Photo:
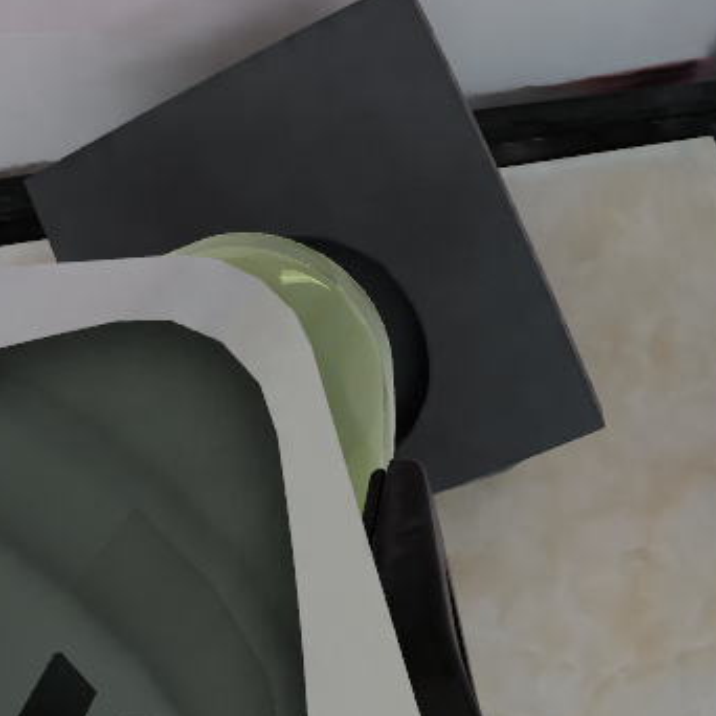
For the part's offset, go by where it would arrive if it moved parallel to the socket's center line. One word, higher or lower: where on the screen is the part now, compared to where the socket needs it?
higher

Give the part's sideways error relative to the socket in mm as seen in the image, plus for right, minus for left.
-2 mm

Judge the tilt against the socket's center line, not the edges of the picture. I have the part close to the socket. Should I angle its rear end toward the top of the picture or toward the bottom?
Top

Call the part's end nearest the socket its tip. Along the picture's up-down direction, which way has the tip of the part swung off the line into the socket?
Upward
